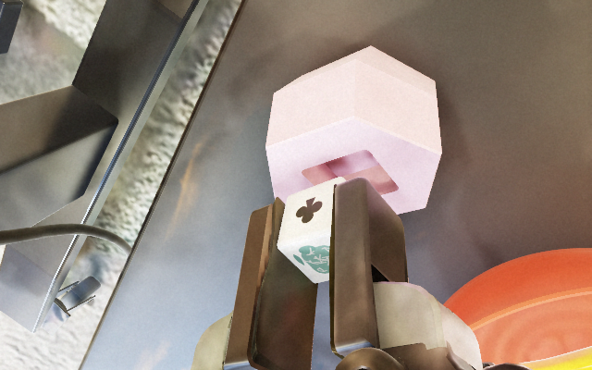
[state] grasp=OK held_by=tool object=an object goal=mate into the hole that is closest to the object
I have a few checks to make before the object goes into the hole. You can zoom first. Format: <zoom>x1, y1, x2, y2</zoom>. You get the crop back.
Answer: <zoom>230, 90, 460, 320</zoom>
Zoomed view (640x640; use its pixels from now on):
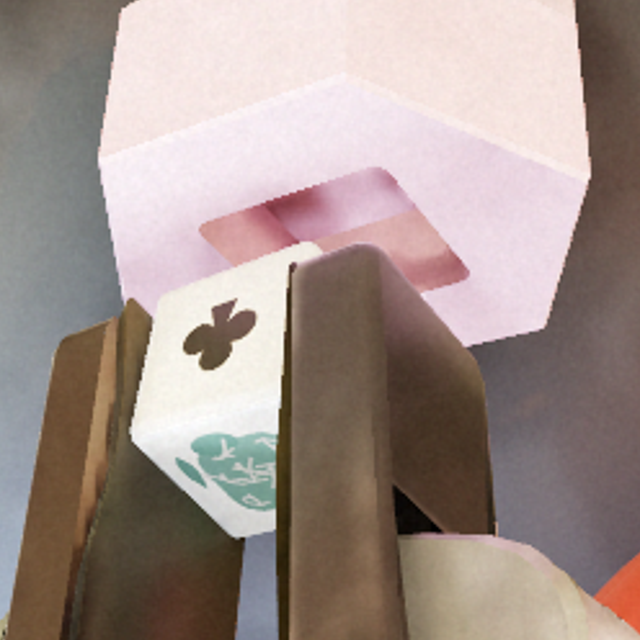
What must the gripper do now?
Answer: Swing the object's rear end 3.5° right and 9.1° away from the camera, pivoting on its leading end. Shift the object 4.3 mm right and 1.7 mm towards the camera. Then slide it straight in.
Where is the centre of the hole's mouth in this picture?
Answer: (335, 252)
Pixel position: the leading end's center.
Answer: (281, 320)
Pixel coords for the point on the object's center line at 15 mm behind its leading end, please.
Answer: (261, 463)
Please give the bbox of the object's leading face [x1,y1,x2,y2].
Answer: [152, 231, 410, 397]
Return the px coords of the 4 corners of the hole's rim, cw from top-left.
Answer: (189, 223), (381, 163), (477, 280), (296, 326)
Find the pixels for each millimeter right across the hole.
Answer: 11.6
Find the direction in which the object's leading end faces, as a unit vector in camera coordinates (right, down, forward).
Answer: [0.16, -0.72, 0.67]
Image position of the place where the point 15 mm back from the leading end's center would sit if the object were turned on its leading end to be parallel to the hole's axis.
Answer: (272, 479)
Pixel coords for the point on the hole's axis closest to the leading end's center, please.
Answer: (333, 312)
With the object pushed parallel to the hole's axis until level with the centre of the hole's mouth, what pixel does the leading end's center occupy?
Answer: (285, 261)
